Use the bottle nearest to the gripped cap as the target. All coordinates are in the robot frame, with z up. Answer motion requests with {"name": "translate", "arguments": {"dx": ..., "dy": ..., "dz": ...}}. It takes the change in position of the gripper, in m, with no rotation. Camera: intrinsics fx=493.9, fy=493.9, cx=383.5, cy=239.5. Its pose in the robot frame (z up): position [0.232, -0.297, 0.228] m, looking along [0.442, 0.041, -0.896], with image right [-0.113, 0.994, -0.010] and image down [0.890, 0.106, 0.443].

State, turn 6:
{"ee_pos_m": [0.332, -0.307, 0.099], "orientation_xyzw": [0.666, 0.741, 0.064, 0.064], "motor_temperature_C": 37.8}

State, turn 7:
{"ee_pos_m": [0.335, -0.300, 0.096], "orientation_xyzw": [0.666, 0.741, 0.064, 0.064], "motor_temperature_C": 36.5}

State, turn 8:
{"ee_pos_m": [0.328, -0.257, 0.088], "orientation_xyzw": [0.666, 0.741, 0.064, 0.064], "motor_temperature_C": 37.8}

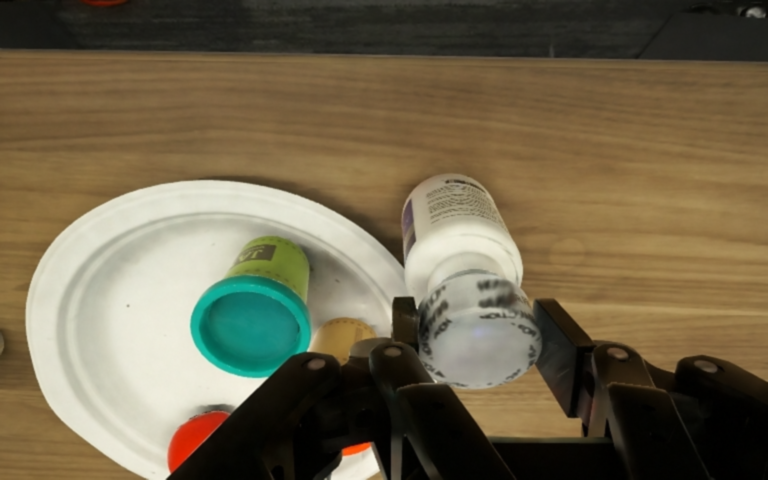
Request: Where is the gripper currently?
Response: [0.328, -0.257, 0.088]
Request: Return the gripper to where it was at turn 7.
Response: {"name": "translate", "arguments": {"dx": 0.007, "dy": -0.043, "dz": 0.008}}
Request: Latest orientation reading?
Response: [0.666, 0.741, 0.064, 0.064]
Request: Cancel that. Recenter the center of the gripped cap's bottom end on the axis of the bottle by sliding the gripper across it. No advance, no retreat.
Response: {"name": "translate", "arguments": {"dx": 0.002, "dy": 0.001, "dz": 0.000}}
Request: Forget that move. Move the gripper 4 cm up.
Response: {"name": "translate", "arguments": {"dx": 0.000, "dy": 0.000, "dz": 0.040}}
